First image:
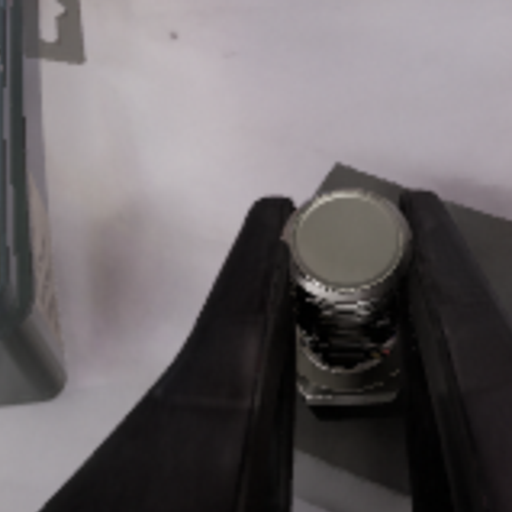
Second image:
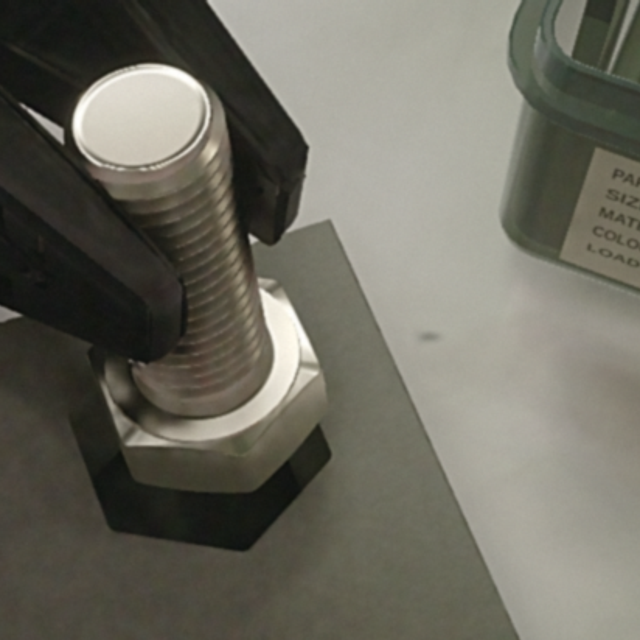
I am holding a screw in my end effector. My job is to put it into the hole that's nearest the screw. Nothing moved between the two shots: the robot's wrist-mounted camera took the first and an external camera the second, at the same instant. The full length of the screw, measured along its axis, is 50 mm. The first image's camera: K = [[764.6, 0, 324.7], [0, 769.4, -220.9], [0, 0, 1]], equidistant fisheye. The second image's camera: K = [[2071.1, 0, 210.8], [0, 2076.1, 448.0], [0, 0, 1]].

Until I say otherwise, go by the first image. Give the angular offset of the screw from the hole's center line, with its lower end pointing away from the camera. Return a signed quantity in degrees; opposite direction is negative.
11.1

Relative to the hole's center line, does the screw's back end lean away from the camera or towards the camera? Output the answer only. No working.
towards

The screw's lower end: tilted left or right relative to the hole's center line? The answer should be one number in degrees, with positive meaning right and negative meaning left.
-0.8

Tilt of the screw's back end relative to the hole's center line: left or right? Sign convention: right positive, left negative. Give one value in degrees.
0.8
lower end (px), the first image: (347, 342)
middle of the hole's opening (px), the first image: (361, 351)
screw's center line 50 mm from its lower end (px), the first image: (347, 239)
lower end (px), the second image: (213, 404)
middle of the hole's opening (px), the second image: (199, 435)
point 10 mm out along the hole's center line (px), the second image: (200, 397)
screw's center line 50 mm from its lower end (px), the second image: (140, 118)
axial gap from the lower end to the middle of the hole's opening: 4.3 mm
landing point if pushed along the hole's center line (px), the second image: (213, 421)
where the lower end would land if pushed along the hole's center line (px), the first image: (347, 351)

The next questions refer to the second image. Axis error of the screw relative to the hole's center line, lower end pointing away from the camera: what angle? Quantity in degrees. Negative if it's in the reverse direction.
-6.6

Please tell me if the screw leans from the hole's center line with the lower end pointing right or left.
right

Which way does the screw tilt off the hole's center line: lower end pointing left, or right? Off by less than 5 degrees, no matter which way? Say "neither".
right
